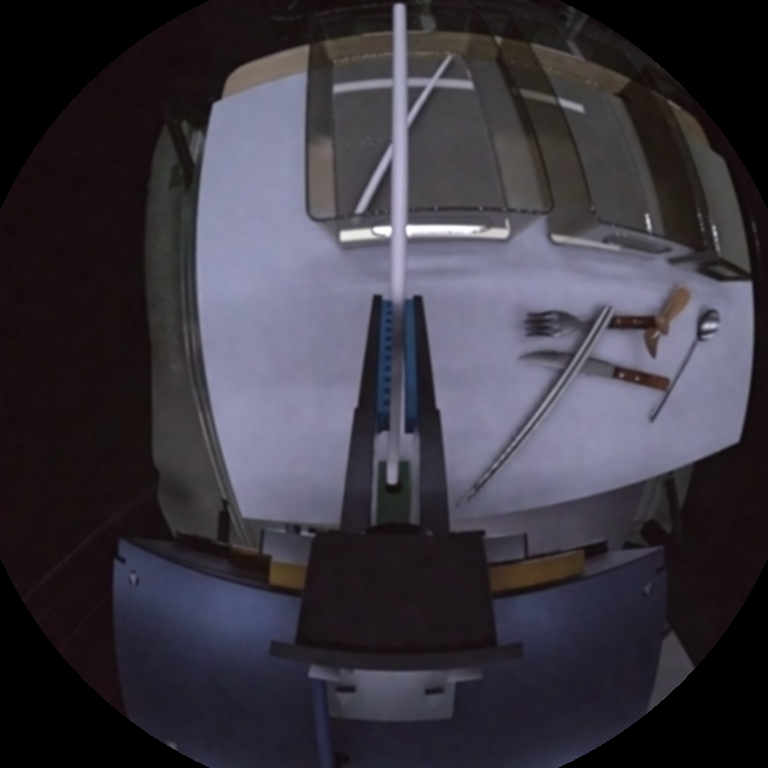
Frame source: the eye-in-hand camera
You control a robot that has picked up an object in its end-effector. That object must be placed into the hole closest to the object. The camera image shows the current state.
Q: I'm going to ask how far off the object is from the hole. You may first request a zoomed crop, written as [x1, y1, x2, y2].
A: [340, 430, 440, 530]
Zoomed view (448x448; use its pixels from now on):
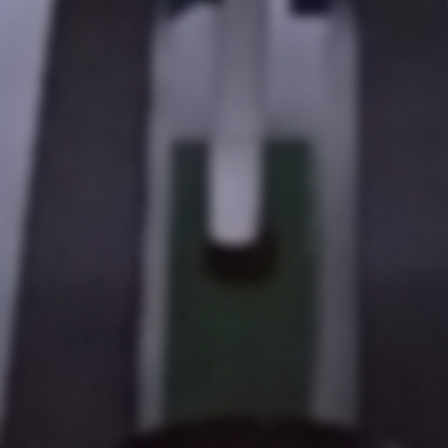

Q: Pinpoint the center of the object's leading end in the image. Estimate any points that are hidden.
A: (233, 226)

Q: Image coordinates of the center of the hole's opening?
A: (241, 253)

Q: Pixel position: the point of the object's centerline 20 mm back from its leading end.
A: (236, 149)

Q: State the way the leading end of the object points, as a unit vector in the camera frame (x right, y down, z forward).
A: [0.00, 0.79, 0.62]

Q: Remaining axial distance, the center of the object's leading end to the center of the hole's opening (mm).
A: 15.0 mm

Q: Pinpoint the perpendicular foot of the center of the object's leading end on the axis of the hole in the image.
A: (236, 199)

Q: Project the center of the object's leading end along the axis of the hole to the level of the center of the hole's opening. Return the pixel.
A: (238, 279)

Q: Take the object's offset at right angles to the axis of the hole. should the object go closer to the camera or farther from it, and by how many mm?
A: farther from the camera, 5.0 mm

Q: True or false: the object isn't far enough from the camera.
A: True

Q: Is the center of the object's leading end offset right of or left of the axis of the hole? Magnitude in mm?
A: 0.8 mm left

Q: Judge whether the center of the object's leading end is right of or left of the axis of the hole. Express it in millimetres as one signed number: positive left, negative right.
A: 0.8

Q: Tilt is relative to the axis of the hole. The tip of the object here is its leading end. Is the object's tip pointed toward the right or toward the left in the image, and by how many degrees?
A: Toward the left, 4°
